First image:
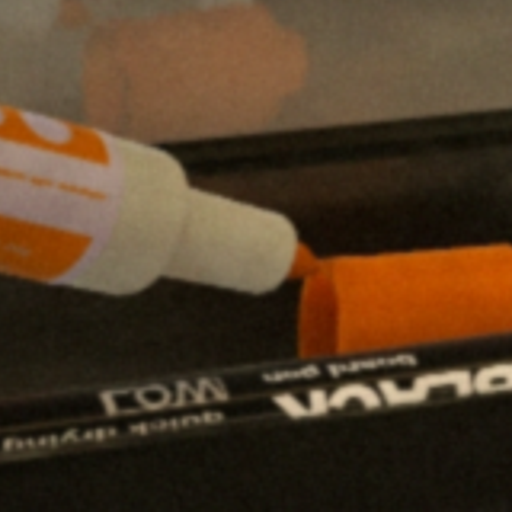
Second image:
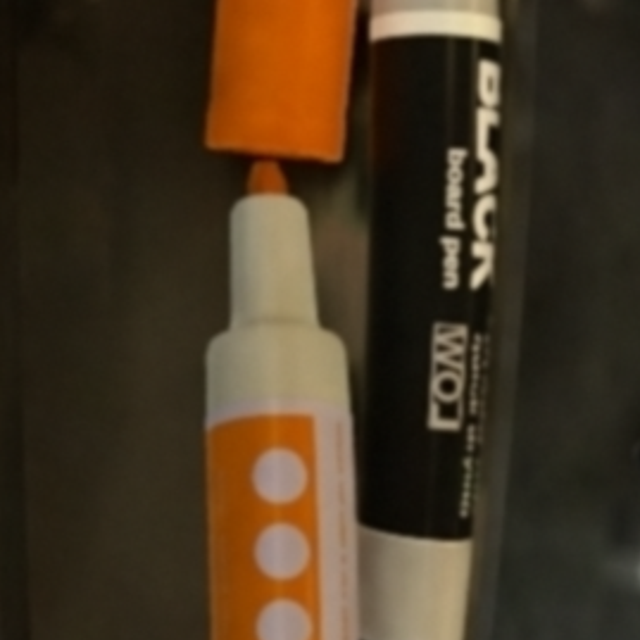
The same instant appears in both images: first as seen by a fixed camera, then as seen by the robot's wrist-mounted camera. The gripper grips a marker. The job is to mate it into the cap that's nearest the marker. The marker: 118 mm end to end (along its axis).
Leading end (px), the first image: [315, 266]
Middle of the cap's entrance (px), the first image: [319, 335]
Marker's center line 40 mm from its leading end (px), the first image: [40, 174]
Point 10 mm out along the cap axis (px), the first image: [238, 337]
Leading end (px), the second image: [265, 163]
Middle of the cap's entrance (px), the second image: [273, 153]
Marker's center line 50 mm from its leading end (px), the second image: [282, 546]
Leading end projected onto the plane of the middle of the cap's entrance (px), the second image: [266, 149]
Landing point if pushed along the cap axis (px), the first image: [330, 266]
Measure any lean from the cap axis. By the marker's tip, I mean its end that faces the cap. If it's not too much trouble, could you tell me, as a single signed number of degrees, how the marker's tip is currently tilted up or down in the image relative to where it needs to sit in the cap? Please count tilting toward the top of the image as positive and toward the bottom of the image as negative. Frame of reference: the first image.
-15°
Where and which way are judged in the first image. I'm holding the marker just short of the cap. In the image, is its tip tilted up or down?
Down
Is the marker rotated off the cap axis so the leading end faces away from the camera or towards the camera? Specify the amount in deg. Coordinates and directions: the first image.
Away, 21 degrees
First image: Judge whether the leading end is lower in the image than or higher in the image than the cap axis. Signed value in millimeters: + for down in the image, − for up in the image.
-8.1
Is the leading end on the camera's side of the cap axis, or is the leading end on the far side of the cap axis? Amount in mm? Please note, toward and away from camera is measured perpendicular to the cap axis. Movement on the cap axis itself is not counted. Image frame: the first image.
Camera's side, 4.7 mm
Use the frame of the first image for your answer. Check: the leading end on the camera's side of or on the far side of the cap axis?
Camera's side
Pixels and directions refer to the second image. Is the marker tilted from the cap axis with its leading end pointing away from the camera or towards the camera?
Away
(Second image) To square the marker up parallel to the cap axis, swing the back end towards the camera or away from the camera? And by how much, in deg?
Away, 25 degrees
